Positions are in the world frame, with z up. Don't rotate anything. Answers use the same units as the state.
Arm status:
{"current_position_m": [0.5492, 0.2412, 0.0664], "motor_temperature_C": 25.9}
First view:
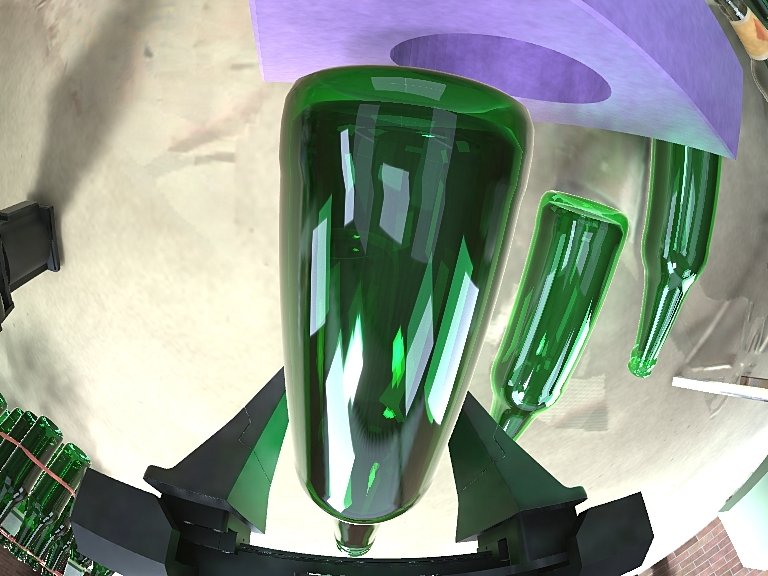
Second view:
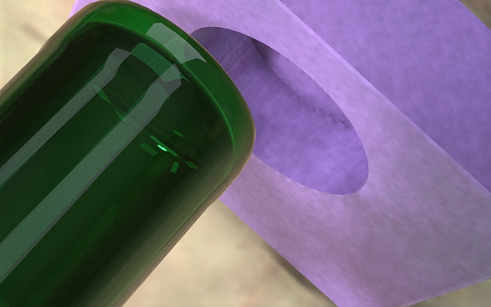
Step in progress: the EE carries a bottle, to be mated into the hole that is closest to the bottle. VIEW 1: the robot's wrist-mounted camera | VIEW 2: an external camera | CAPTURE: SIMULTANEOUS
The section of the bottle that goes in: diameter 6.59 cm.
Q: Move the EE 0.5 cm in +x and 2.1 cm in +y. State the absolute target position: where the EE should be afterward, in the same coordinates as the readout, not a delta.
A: [0.5542, 0.2622, 0.0664]
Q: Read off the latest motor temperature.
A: 25.9 C
